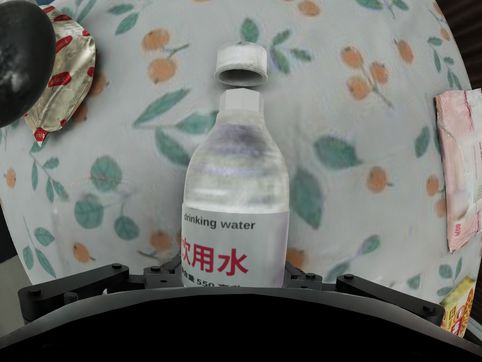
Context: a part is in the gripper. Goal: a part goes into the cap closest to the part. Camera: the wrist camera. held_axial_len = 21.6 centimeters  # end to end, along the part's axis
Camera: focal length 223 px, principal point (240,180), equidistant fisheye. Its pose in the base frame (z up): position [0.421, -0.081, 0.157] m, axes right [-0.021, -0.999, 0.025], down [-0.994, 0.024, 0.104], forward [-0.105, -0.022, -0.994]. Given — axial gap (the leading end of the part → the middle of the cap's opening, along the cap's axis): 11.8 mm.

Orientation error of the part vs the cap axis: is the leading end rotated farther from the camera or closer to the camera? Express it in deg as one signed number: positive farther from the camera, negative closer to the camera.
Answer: +6.0
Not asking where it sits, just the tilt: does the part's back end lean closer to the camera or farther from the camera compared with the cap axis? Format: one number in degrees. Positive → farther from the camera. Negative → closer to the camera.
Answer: -6.0
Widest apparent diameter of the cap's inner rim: 45 px
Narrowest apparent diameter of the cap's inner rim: 16 px
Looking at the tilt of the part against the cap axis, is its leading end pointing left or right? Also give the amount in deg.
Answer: Left, 0.3 degrees
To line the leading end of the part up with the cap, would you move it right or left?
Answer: Left
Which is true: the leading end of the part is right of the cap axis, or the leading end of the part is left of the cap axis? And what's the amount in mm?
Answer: Right, 1.6 mm
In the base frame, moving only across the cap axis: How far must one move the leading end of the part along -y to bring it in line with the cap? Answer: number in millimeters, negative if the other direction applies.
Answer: -1.6
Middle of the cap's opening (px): (240,77)
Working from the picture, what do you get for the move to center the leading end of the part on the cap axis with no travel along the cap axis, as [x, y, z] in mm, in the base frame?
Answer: [0.1, 1.6, 0.8]
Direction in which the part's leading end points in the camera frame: [0.05, -1.00, 0.01]
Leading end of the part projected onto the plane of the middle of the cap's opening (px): (243,78)
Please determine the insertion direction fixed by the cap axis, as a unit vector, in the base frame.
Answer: [1.00, -0.08, -0.01]
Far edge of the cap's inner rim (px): (240,85)
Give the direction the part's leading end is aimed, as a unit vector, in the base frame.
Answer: [0.99, -0.08, -0.12]
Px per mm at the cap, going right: 1.7
